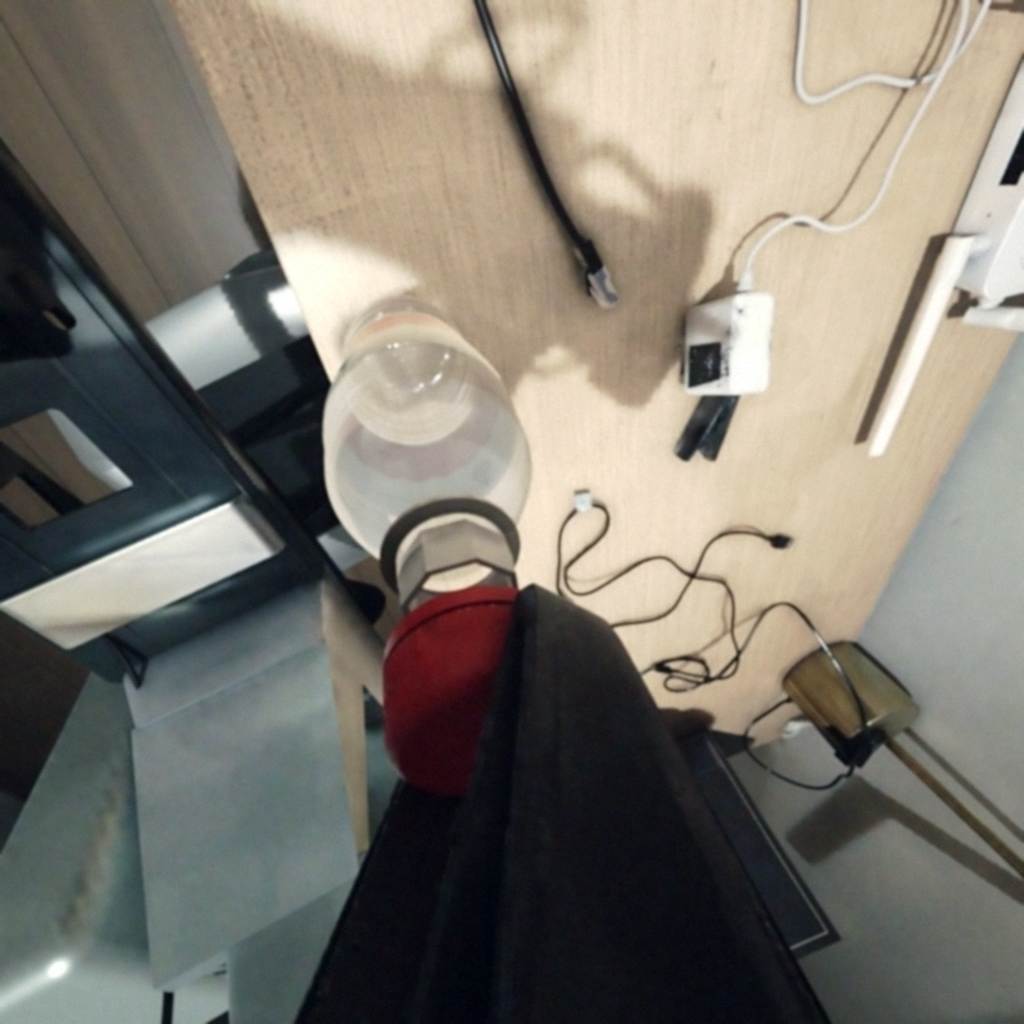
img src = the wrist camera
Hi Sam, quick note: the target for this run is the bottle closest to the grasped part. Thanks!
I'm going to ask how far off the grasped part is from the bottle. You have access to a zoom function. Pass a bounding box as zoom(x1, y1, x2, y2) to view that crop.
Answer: zoom(310, 470, 610, 770)
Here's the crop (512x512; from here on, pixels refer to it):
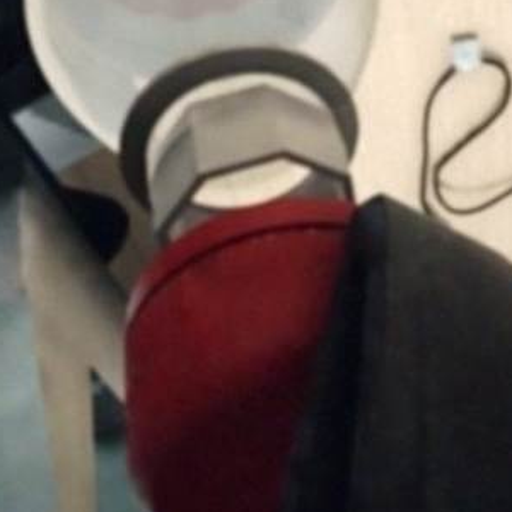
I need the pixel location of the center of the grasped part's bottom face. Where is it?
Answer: (282, 310)
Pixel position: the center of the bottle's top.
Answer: (264, 232)
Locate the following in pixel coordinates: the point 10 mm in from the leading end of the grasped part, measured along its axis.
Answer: (298, 398)
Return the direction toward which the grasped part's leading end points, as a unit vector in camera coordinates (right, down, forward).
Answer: [-0.22, -0.53, 0.82]
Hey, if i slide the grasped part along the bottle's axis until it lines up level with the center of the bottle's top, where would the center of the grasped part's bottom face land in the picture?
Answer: (258, 210)
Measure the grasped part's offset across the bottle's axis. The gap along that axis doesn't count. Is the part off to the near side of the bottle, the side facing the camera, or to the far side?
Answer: near
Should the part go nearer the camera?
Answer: No
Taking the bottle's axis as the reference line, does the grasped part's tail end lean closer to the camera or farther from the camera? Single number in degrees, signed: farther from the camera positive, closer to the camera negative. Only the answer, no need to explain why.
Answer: -2
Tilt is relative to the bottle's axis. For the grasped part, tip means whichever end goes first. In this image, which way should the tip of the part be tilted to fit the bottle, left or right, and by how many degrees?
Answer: Left, 2 degrees
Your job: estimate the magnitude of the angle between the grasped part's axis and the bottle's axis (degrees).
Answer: 3
